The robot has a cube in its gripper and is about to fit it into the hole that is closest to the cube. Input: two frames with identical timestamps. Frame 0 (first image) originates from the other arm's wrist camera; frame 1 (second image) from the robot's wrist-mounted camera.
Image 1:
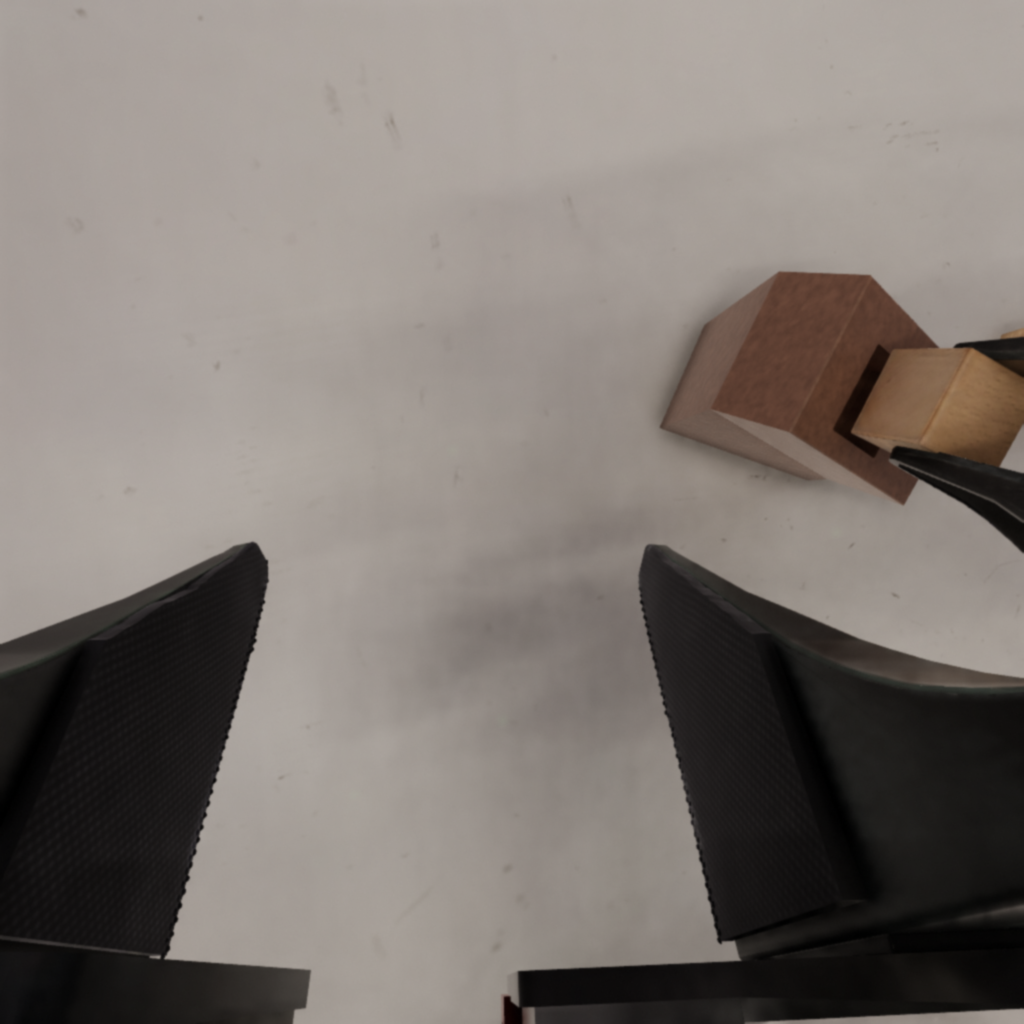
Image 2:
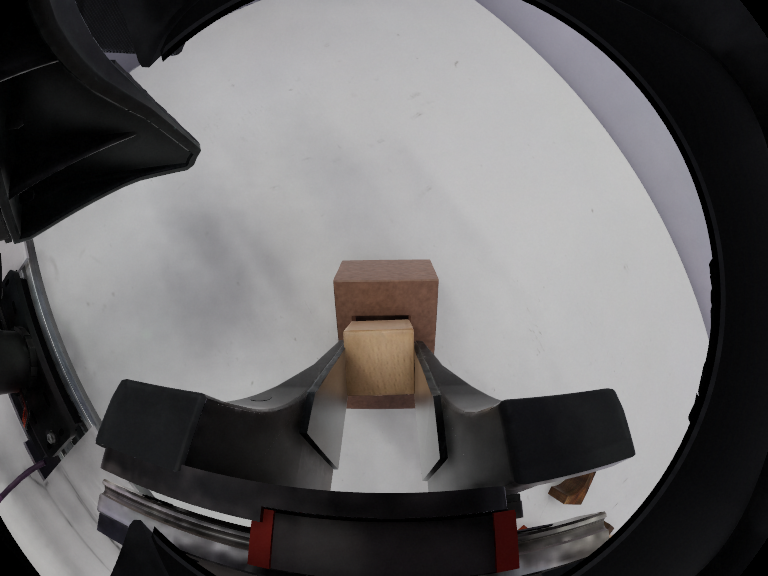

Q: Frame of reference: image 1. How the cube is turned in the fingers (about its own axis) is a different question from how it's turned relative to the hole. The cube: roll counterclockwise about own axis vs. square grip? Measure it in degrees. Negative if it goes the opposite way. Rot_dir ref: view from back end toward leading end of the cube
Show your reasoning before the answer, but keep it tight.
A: Across its leading end, its midline runs from [882, 449] to [925, 366]
Square in the fingers, that would run from [881, 448] to [926, 367]
So it's rolled about 1° counterclockwise
Final answer: 1
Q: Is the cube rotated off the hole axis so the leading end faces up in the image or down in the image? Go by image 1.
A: down
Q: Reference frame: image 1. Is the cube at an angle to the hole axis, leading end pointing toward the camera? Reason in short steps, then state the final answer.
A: If it were straight, the cube would be seen about 61° from end-on
It's seen about 42° from end-on
Its back end leans 61 - 42 = 19° toward the camera, so its leading end points away from the camera
Final answer: no
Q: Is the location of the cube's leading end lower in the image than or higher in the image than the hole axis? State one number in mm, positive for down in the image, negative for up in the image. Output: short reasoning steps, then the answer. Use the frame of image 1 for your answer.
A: Leading end at [903, 408], hole at [876, 403]
Gap along the axis ≈ 11.0 mm
Pushed straight in, it lands at [873, 401]
Its miss has a component of 1.4 px up in the image
Scale that way ≈ 2.94 px/mm
Offset = 1.4 / 2.94 = 0.5 mm
Final answer: -0.5
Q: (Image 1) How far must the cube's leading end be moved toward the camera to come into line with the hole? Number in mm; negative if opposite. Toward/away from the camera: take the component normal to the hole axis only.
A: -1.9
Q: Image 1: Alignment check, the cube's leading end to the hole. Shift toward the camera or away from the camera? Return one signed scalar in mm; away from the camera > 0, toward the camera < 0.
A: 1.9
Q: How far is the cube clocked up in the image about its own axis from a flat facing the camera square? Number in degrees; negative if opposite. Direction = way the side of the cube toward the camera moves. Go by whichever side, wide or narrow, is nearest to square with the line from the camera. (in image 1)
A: 18
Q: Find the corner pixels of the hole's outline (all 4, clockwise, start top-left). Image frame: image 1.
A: [878, 343], [917, 379], [873, 458], [832, 429]
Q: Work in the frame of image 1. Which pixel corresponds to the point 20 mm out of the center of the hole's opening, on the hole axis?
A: [932, 416]
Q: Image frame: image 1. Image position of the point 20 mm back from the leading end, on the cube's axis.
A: [953, 413]
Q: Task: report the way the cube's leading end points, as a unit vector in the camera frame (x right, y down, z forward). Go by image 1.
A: [-0.17, -0.24, 0.96]
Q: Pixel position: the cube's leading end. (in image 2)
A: [381, 348]
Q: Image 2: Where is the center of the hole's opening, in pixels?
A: [381, 340]
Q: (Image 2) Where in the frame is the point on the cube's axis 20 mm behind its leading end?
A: [380, 358]
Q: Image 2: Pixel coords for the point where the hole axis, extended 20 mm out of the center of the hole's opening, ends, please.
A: [381, 361]
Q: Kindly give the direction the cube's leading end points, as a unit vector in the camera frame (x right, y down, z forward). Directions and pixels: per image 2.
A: [0.02, -0.04, 1.00]
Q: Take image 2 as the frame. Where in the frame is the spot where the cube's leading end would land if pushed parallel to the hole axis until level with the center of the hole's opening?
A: [381, 337]
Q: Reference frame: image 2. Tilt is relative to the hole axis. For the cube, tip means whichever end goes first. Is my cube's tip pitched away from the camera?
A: Yes.
